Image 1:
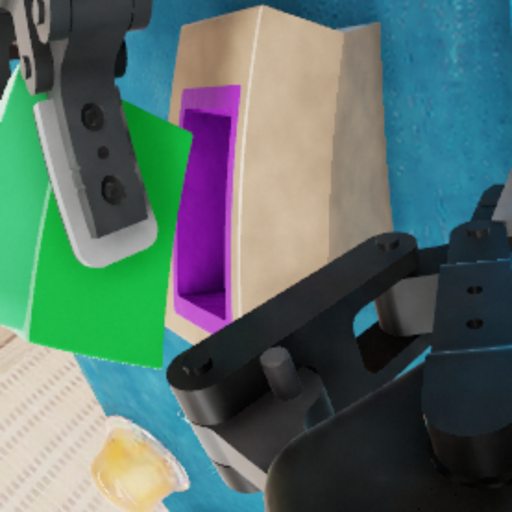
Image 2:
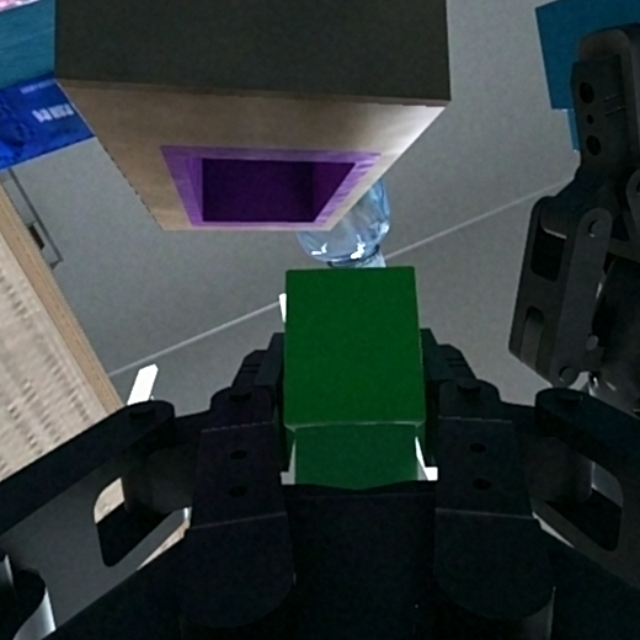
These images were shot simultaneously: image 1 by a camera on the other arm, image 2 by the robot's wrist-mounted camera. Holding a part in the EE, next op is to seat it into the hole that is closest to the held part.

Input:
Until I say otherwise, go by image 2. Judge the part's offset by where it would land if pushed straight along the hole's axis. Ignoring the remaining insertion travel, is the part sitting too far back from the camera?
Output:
Yes.
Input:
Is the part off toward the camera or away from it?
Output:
away
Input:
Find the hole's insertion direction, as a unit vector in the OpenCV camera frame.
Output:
[-0.03, -1.00, 0.08]
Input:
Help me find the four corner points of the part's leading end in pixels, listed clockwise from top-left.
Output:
[284, 269], [415, 265], [396, 330], [306, 333]
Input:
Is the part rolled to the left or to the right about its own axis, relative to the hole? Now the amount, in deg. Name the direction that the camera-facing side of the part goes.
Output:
Left, 11.8 degrees
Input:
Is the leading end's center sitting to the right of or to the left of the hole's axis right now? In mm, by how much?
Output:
Right, 23 mm
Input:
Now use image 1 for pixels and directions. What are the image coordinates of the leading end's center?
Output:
[151, 248]
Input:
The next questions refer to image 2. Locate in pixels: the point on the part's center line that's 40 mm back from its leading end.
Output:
[355, 450]
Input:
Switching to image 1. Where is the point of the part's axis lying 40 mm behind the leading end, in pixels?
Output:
[19, 201]
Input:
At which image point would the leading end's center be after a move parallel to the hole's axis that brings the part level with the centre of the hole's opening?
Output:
[235, 247]
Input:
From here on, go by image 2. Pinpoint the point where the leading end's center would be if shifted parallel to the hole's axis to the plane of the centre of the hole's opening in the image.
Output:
[347, 206]
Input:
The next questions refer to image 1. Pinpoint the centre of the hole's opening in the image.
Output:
[199, 209]
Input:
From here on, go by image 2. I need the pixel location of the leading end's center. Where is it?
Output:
[350, 305]
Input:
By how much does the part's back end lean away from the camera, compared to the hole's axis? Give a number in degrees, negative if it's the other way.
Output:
-14.6
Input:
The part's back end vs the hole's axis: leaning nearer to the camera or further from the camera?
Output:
Nearer
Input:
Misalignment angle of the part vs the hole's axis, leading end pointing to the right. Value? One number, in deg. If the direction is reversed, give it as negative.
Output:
+1.2
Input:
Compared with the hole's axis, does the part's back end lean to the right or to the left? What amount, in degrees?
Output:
Left, 1.2 degrees
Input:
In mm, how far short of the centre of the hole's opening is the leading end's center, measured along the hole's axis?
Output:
29 mm
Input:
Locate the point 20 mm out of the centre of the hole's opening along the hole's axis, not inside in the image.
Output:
[266, 272]
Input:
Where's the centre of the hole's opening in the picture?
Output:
[264, 198]
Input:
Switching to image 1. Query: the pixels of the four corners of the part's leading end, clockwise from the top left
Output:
[151, 150], [194, 132], [162, 370], [122, 355]
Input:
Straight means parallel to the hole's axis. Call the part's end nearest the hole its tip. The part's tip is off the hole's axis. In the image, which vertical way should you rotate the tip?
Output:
Up
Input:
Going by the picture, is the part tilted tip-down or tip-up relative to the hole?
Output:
tip-down
